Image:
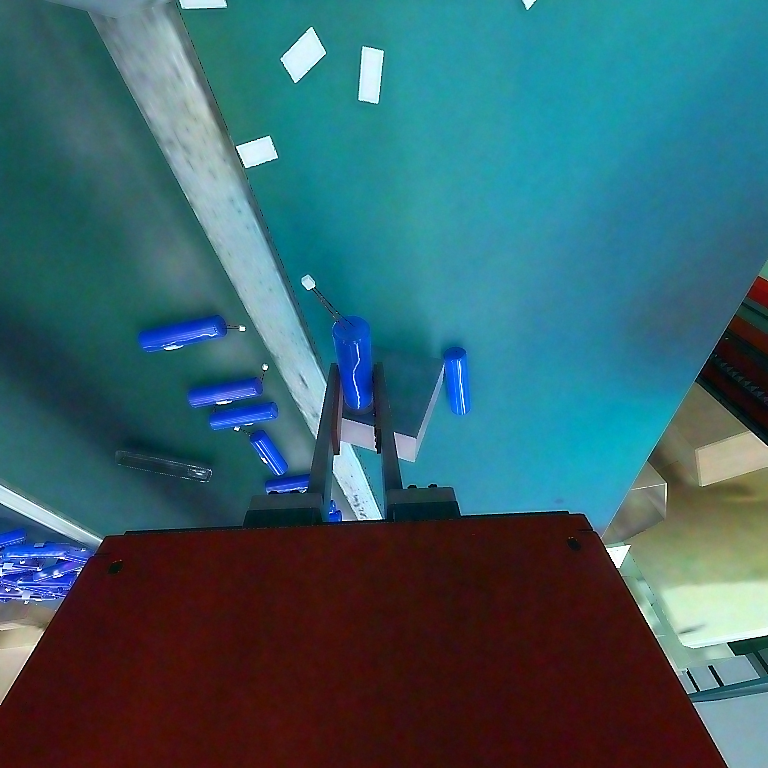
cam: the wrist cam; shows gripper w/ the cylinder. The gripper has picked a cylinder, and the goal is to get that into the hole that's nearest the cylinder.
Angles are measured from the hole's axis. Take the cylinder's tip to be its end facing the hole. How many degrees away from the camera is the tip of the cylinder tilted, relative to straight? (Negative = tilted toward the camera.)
16°

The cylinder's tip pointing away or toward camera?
away
